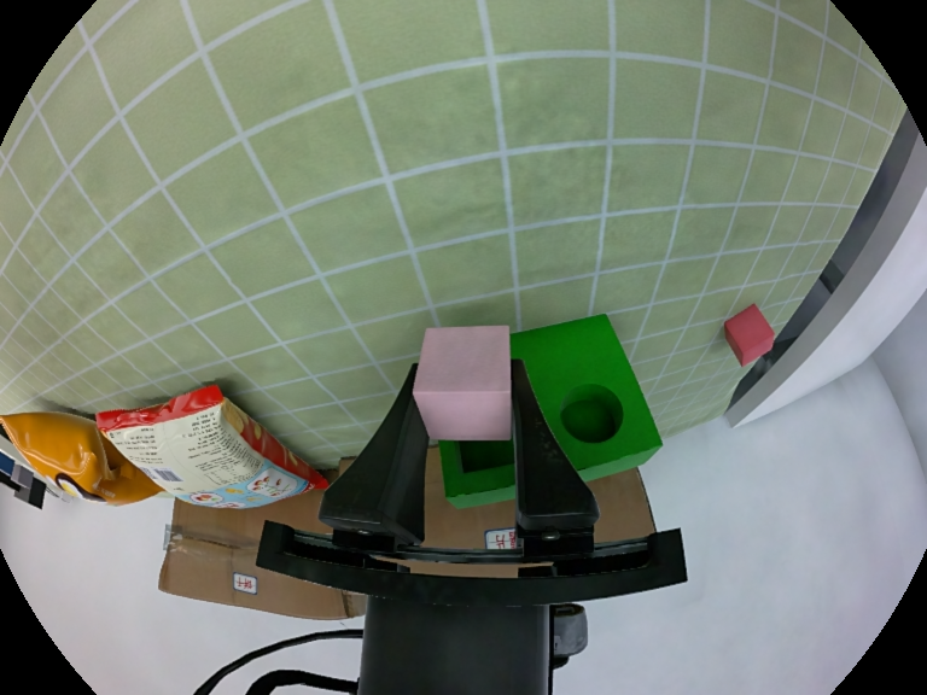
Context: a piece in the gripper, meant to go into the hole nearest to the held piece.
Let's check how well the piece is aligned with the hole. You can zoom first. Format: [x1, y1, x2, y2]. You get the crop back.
[400, 330, 610, 540]
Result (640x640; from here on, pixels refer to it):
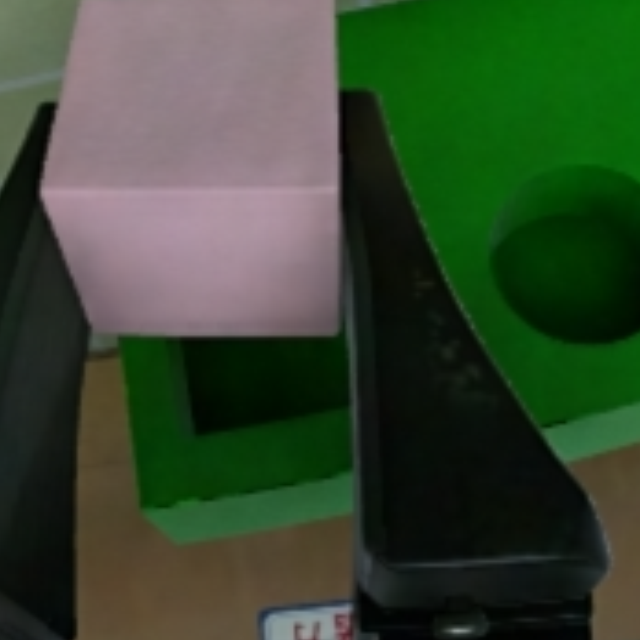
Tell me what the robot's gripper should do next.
Swing the piece's back end 5° to the left and 8° nearer to the camera, pivoting on its leading end. Twist it 11° anticlockwise, as seen from its back end. Move the piece 2.8 mm to the right and 3.2 mm nearer to the camera. Then push it straight in.
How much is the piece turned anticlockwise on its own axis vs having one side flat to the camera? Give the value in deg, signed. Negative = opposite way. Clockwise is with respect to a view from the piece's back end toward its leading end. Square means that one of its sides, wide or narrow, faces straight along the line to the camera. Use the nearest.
-11
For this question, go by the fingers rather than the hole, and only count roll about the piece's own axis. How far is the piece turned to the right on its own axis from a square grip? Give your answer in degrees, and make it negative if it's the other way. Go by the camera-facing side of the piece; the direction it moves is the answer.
-1
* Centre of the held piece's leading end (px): [221, 237]
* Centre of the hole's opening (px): [267, 324]
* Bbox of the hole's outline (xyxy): [153, 214, 390, 439]
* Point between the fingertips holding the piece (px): [212, 142]
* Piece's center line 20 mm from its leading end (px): [208, 154]
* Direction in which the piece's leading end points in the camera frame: [0.11, 0.70, 0.71]
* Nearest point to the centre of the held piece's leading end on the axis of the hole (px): [245, 250]
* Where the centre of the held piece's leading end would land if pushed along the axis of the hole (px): [247, 313]
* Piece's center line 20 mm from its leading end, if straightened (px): [200, 174]
